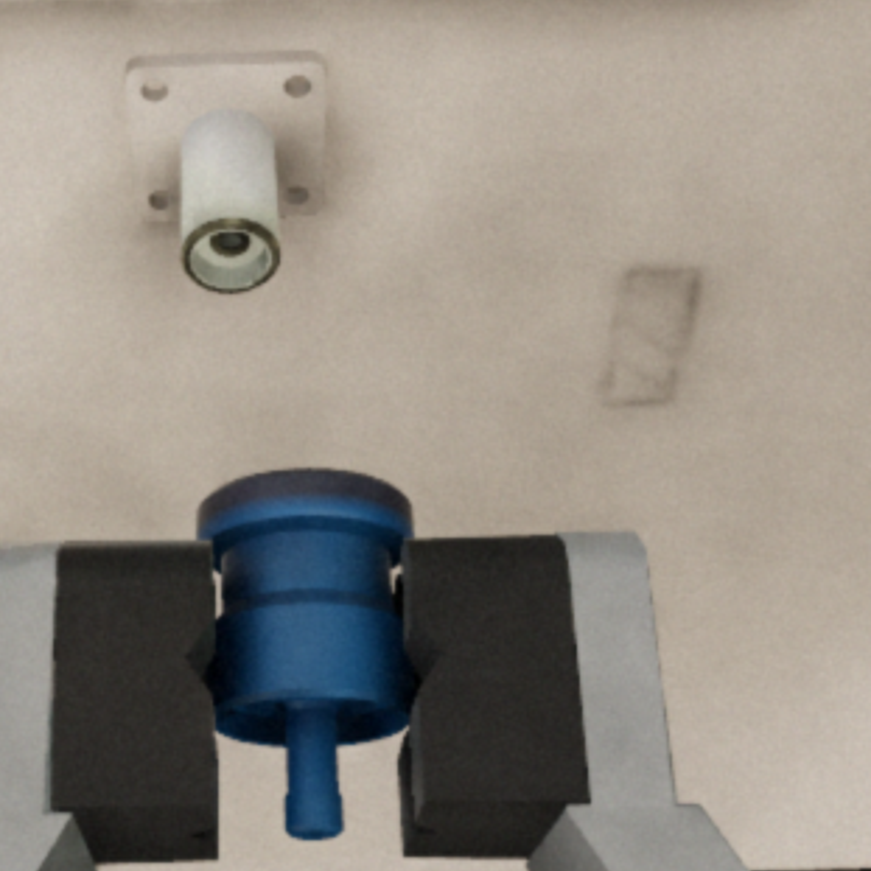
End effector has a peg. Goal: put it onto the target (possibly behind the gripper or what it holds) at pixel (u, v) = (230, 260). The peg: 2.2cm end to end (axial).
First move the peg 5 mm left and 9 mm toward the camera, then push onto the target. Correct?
Not yet. That move goes the wrong way. Tilt the peg's tail end 18 degrees toward the camera, pivoting on its leading end. Move the peg 5 mm left and 9 mm away from the camera. Then push it straight on.
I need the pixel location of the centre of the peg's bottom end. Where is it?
(303, 507)
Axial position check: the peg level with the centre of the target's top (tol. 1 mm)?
no
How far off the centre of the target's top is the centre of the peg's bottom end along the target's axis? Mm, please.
34 mm
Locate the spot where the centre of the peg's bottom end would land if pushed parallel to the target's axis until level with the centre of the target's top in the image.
(284, 178)
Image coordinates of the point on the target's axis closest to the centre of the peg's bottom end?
(239, 586)
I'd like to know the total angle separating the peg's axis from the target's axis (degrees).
18
